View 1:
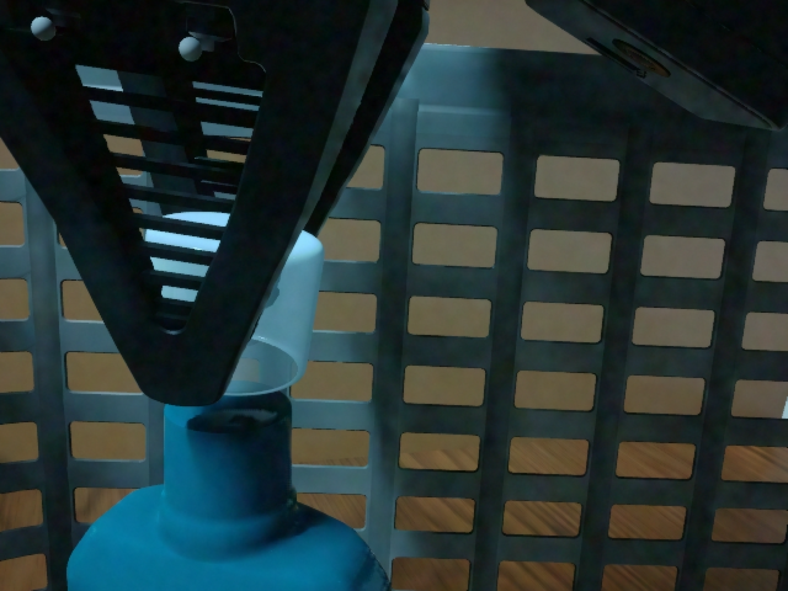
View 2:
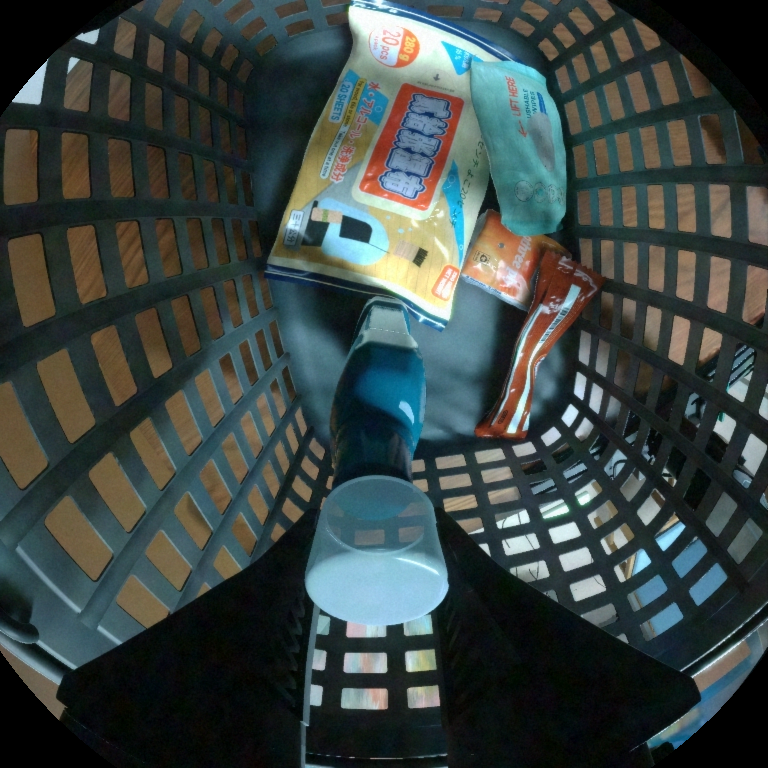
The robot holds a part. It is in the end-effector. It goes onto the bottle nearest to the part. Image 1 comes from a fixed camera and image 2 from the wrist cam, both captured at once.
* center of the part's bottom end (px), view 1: (224, 361)
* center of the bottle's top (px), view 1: (228, 401)
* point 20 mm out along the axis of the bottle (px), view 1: (228, 308)
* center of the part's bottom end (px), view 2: (377, 519)
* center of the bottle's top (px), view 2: (372, 496)
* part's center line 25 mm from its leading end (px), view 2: (376, 588)
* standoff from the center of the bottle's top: 9.5 mm
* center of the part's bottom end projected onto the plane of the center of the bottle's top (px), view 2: (378, 497)
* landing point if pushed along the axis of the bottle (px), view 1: (224, 404)
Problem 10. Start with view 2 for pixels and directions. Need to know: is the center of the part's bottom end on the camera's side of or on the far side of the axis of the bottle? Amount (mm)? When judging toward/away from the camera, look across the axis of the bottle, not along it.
far side, 0.2 mm
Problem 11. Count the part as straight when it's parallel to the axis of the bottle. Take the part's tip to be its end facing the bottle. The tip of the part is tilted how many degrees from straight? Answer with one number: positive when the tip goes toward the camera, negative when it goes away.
-7°
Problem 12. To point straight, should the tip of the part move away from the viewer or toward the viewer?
toward
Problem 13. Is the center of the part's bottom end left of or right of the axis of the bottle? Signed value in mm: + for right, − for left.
+1.9
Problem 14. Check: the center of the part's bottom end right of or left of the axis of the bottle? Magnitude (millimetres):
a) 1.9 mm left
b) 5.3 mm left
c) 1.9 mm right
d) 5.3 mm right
c
